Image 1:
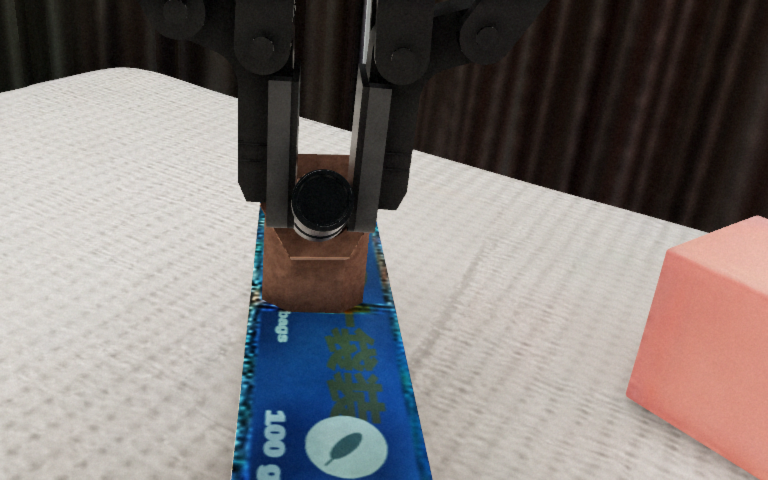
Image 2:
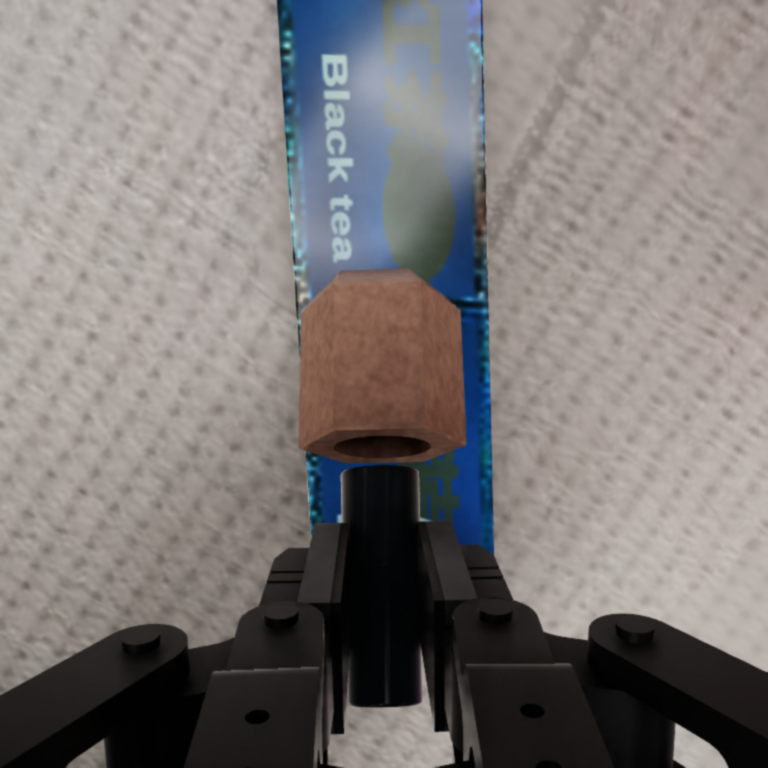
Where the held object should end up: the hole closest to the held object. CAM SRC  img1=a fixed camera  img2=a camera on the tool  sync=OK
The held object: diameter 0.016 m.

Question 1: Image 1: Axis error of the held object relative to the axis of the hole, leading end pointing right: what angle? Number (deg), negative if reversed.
-0.6

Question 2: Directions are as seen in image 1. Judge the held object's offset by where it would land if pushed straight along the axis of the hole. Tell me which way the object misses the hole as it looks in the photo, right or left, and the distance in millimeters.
Left, 0.7 millimeters

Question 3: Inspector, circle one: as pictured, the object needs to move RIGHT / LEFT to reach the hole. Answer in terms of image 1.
Right
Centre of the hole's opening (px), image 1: x=320, y=205
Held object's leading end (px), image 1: x=317, y=213
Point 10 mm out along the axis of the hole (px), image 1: x=320, y=202
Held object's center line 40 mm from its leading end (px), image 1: x=322, y=201
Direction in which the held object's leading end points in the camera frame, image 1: [-0.11, 0.03, 0.99]
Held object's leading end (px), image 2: x=379, y=472
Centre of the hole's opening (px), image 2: x=382, y=447
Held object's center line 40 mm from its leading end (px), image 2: x=384, y=681
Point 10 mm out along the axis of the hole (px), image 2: x=382, y=496
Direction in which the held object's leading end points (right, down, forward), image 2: [-0.02, -0.95, 0.30]
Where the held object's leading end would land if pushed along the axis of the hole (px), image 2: x=379, y=450
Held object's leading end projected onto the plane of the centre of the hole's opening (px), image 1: x=317, y=214
